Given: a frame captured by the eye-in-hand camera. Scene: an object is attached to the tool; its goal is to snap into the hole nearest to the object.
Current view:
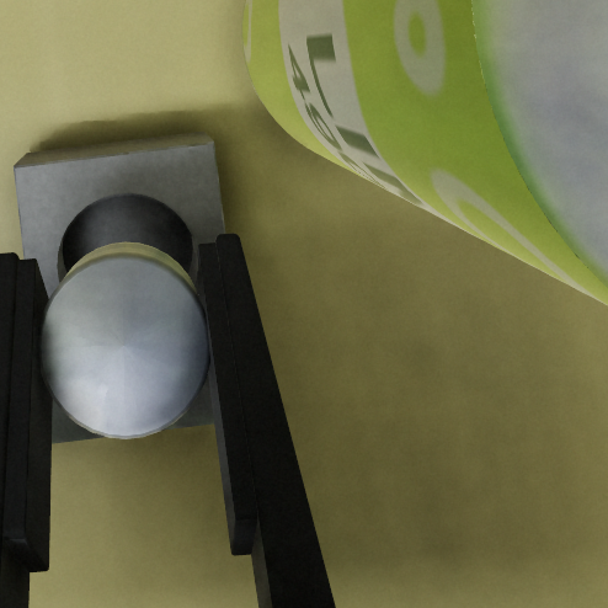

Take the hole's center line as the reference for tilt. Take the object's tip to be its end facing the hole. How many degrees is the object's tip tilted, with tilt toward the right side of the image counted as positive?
2°

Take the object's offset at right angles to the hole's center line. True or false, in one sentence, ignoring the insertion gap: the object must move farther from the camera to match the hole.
False, it must not move farther from the camera.

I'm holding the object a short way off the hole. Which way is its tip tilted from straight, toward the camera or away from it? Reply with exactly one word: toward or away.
away

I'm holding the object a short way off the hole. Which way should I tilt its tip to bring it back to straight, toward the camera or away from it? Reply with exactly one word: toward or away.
toward

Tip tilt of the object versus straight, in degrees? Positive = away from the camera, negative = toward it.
+9°
